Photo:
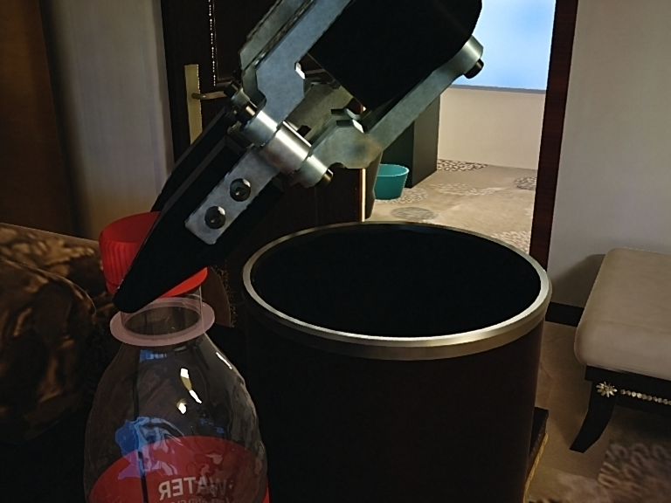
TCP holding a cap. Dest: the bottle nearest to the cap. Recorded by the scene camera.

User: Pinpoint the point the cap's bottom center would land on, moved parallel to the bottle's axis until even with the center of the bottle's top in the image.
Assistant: (161, 316)

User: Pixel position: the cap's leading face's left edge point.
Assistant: (107, 286)

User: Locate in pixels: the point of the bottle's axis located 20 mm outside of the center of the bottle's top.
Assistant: (156, 259)

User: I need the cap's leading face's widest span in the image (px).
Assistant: 101

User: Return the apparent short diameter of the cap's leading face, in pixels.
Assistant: 38

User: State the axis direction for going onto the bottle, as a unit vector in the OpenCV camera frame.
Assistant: [0.00, 0.93, 0.36]

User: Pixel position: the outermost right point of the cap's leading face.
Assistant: (207, 270)

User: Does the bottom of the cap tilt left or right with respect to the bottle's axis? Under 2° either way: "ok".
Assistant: Right

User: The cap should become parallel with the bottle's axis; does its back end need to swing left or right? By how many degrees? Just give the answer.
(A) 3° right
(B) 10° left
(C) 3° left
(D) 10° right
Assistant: A

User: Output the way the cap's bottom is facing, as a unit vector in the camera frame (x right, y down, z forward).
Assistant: [0.06, 0.92, 0.38]

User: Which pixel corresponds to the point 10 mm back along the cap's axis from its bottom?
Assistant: (152, 248)

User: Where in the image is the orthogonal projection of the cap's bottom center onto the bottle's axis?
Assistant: (158, 279)

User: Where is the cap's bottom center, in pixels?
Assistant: (157, 278)

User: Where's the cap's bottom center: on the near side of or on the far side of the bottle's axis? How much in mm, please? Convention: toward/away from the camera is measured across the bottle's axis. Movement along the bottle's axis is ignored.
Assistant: 0.5 mm to the far side
